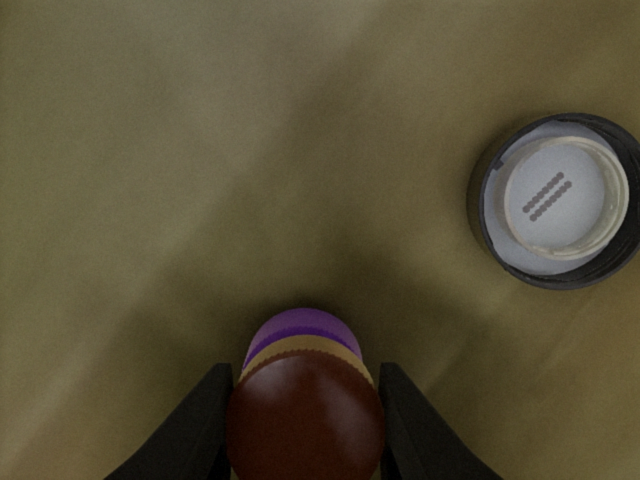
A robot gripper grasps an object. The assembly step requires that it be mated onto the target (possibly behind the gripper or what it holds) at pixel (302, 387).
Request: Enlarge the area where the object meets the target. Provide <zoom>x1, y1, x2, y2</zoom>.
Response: <zoom>110, 170, 420, 480</zoom>
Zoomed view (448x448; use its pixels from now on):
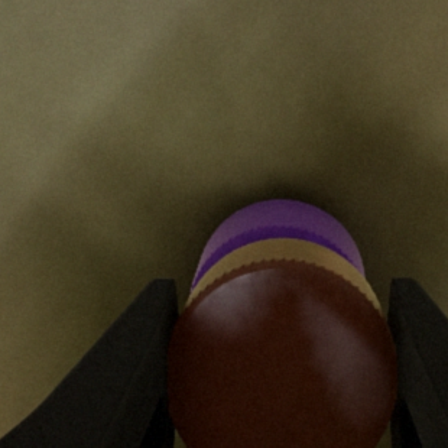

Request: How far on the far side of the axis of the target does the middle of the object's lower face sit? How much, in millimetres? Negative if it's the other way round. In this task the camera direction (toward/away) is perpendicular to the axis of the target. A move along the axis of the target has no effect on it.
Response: -6

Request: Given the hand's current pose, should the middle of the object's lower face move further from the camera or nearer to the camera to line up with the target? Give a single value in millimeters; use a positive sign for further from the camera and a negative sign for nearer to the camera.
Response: 6

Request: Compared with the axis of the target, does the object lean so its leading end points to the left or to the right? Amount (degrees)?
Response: 0 degrees

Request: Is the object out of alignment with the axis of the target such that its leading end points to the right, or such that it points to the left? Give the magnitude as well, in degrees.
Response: 0 degrees

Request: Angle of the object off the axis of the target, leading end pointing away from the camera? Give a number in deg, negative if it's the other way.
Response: 10
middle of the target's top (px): [278, 314]
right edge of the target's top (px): [369, 320]
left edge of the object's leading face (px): [179, 333]
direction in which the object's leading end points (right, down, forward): [-0.01, 0.01, 1.00]
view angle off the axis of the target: 24 degrees
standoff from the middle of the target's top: 23 mm
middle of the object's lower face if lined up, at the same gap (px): [273, 381]
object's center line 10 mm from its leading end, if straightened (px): [281, 374]
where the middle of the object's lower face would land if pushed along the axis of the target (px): [286, 279]
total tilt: 10 degrees
